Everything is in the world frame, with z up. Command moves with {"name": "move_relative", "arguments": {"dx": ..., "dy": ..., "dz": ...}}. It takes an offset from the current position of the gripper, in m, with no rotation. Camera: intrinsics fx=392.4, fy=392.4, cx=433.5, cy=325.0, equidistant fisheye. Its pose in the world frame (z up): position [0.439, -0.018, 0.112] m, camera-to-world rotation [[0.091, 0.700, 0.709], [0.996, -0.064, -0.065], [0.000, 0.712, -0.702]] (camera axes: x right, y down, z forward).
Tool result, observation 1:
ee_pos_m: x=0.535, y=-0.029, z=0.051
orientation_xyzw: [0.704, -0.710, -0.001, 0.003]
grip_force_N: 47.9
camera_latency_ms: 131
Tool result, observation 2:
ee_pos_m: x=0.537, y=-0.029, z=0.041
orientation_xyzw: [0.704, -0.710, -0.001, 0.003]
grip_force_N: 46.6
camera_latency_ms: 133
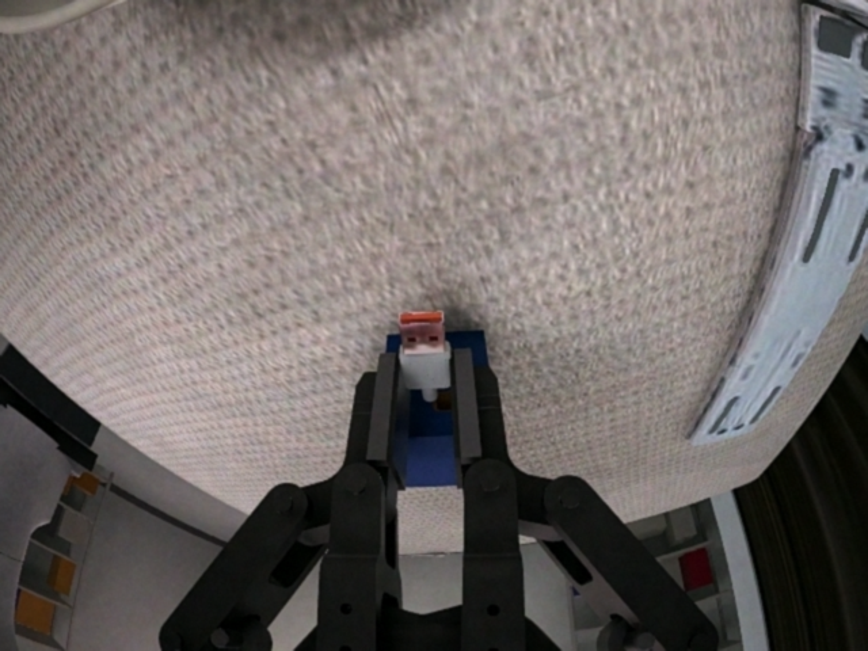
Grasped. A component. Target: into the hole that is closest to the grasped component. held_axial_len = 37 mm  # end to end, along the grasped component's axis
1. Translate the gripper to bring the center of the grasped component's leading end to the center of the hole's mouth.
{"name": "move_relative", "arguments": {"dx": 0.007, "dy": 0.009, "dz": -0.002}}
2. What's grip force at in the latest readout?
46.6 N
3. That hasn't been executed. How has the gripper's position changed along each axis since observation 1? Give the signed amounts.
x=0.002, y=0.000, z=-0.010
